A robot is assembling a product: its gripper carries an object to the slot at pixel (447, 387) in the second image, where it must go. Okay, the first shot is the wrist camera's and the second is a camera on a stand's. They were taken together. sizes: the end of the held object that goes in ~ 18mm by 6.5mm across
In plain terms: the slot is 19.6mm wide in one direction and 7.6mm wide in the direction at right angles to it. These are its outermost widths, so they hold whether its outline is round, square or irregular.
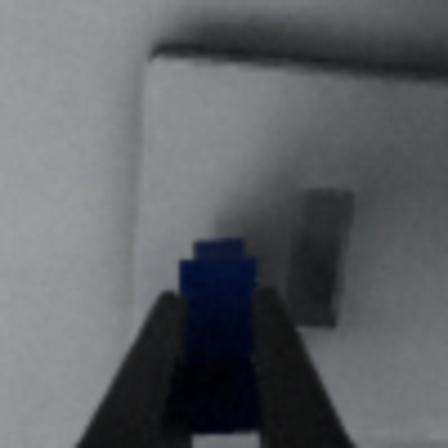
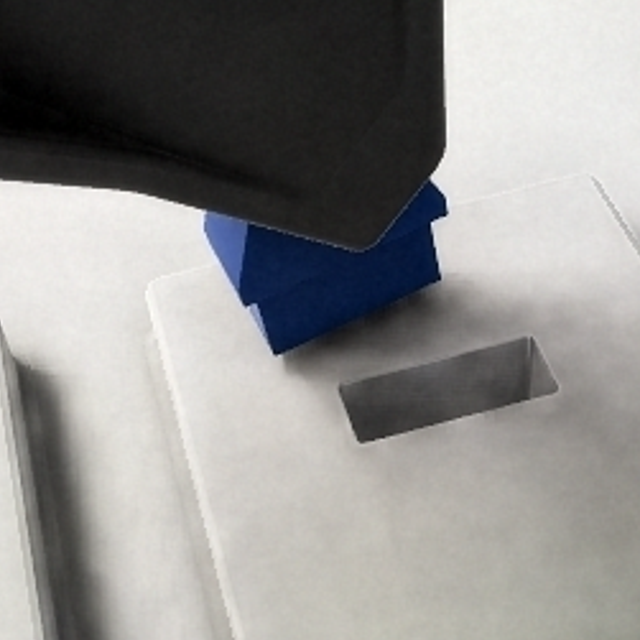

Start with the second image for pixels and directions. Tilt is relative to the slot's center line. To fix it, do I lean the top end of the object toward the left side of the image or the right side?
Right side

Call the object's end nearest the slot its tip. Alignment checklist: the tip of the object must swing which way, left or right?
left

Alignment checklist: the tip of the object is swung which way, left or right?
right

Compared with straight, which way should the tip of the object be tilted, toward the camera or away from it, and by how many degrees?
Toward the camera, 3.4°

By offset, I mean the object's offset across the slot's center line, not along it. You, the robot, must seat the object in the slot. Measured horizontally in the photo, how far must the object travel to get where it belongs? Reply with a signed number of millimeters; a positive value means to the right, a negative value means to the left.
+9.2 mm

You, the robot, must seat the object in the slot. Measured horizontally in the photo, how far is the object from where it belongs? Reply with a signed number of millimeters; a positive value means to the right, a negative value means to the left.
-9.2 mm

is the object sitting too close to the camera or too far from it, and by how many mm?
too far from the camera, 10.5 mm

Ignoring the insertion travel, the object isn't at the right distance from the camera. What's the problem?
It's too far from the camera.

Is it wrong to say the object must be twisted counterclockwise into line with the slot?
Yes
